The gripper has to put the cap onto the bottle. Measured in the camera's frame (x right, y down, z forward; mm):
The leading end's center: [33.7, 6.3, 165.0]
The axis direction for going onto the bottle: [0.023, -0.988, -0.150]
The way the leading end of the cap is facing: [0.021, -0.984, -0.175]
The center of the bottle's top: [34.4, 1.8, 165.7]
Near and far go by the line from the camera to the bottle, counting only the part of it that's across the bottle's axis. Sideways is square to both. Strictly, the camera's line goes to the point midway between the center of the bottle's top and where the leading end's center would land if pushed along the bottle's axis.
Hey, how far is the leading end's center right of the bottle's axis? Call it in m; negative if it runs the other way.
0.000
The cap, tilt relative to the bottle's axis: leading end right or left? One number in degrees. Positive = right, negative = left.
0
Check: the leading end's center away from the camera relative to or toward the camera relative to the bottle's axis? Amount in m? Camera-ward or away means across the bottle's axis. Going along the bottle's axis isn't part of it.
toward, 0.002 m
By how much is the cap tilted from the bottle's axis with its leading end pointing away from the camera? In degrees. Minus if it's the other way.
-1
